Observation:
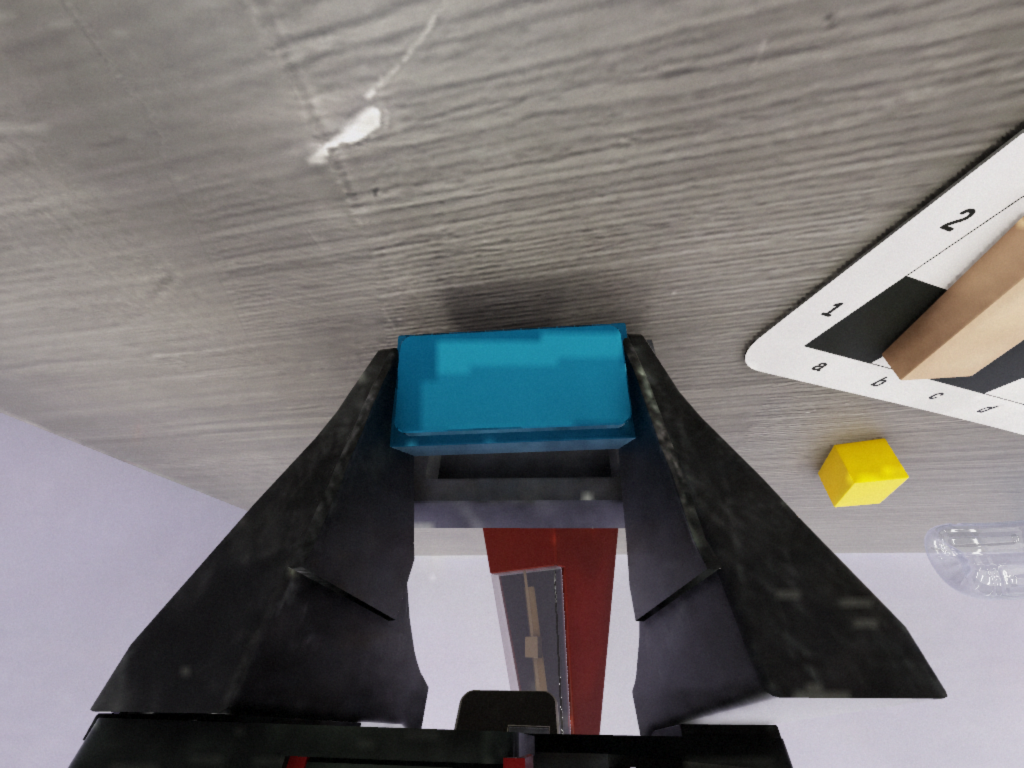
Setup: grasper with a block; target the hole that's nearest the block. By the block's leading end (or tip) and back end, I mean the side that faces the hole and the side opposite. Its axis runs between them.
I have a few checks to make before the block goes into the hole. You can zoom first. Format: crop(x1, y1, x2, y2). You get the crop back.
crop(360, 200, 700, 540)
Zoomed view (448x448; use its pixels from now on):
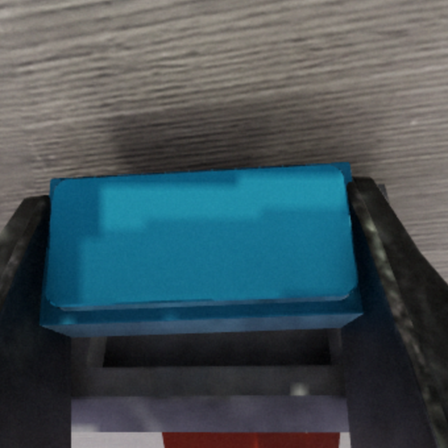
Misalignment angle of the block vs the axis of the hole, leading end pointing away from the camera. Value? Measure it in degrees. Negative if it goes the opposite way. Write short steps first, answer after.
Leading end at (205, 265)
20 mm back along its center line: (198, 239)
If it were straight, that would be at (197, 213)
The difference has a component of 23.1 px toward the camera
At about 3.9 px/mm, that's 23.1 / 3.9 = 5.9 mm
Its back end leans asin(5.9 / 20) = 17° that way, so its leading end points away from the camera
Answer: +17
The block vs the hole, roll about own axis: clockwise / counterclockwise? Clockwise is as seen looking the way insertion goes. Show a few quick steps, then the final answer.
Across its leading end, its midline runs from (74, 271) to (340, 259)
Matched to the hole, that would run from (74, 268) to (340, 263)
So it's rolled about 2° counterclockwise
Answer: Counterclockwise
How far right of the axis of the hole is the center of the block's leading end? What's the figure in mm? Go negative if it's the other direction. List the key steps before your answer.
Leading end at (205, 265), hole at (211, 307)
Gap along the axis ≈ 21.5 mm
Pushed straight in, it lands at (211, 307)
Its miss has a component of 0.3 px left
Scale that way ≈ 3.62 px/mm
Offset = 0.3 / 3.62 = 0.1 mm
Answer: -0.1
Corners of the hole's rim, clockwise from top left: (103, 259), (325, 253), (342, 365), (85, 367)
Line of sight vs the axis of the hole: 28°
